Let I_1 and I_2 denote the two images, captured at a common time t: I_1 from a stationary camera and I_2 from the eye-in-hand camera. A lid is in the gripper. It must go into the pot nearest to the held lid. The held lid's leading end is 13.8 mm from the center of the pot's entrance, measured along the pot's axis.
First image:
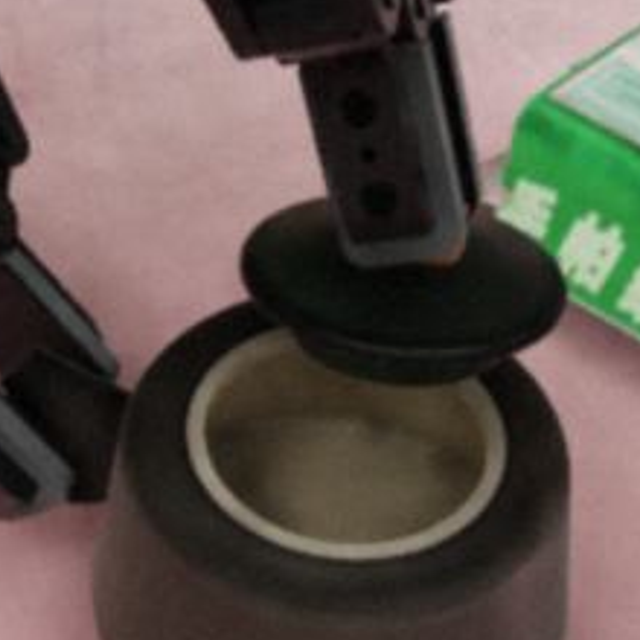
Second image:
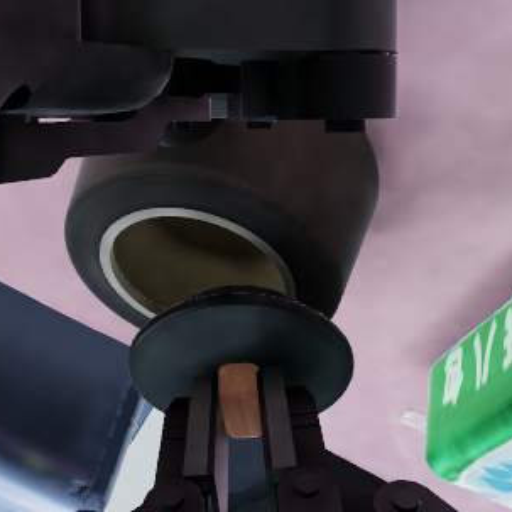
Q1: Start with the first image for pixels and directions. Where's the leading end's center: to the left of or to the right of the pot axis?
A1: Right
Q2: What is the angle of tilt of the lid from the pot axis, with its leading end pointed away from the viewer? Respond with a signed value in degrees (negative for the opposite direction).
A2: -13
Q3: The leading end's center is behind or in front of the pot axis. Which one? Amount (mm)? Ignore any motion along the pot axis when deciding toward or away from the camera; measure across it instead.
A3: 15.5 mm behind
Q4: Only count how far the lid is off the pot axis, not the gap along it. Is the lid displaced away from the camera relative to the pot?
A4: Yes
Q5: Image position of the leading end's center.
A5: (394, 326)
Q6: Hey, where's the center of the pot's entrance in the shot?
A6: (345, 430)
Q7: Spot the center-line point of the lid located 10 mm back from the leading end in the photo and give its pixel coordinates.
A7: (401, 280)
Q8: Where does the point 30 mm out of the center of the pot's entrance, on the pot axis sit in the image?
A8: (358, 316)
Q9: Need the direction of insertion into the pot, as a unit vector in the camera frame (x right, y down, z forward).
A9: [-0.02, 0.71, 0.71]
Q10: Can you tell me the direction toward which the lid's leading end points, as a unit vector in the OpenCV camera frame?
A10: [-0.06, 0.84, 0.54]
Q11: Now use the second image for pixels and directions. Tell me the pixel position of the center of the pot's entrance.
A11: (195, 279)
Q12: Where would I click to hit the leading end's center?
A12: (240, 333)
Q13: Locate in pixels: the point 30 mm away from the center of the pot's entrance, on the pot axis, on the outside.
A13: (166, 366)
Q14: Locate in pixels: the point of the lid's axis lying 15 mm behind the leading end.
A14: (240, 379)
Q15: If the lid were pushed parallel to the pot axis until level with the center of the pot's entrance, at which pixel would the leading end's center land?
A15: (250, 294)
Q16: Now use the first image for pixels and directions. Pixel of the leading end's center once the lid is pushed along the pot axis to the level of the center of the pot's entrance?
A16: (388, 376)
